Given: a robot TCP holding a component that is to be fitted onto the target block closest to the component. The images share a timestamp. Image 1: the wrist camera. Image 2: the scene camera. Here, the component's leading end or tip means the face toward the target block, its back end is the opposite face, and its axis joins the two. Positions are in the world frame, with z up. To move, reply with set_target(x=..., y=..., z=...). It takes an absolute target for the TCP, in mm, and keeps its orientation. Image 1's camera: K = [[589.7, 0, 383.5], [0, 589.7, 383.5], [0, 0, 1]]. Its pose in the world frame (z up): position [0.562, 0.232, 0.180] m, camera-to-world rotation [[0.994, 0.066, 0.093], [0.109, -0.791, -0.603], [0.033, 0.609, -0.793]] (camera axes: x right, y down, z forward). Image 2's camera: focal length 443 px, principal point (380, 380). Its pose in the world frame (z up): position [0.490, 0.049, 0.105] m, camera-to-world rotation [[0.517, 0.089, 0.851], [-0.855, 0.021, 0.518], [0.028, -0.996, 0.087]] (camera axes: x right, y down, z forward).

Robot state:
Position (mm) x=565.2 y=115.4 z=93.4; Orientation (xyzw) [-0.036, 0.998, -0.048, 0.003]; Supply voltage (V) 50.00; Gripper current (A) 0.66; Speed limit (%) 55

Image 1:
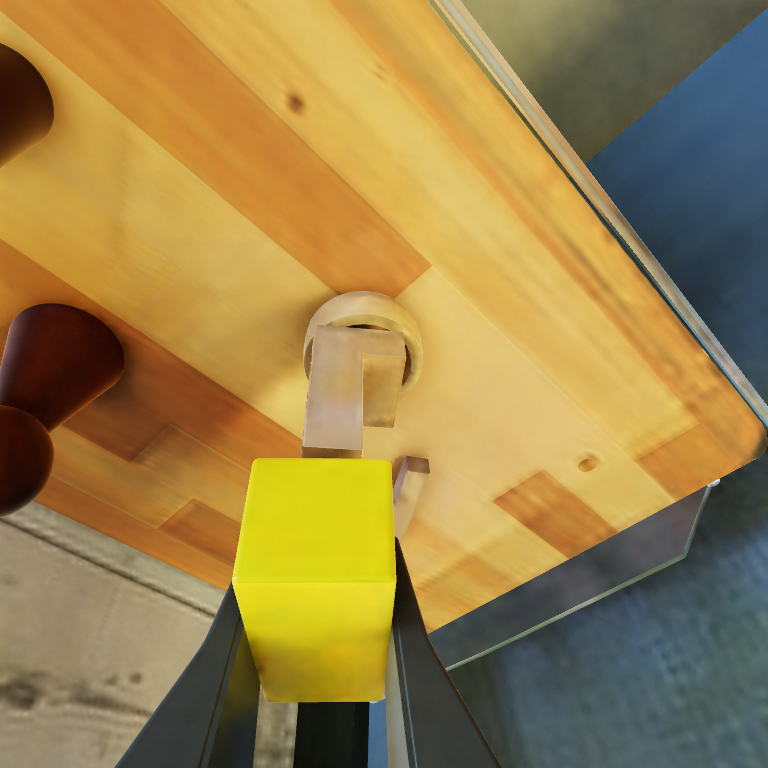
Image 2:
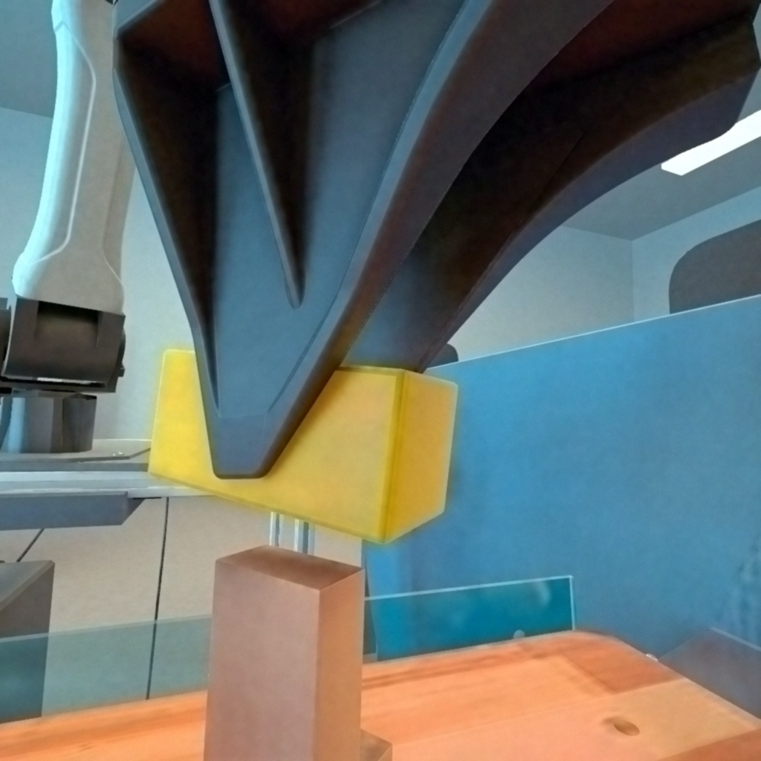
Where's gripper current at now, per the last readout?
0.66 A
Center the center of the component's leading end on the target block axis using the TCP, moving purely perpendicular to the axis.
set_target(x=565.5, y=115.5, z=93.4)
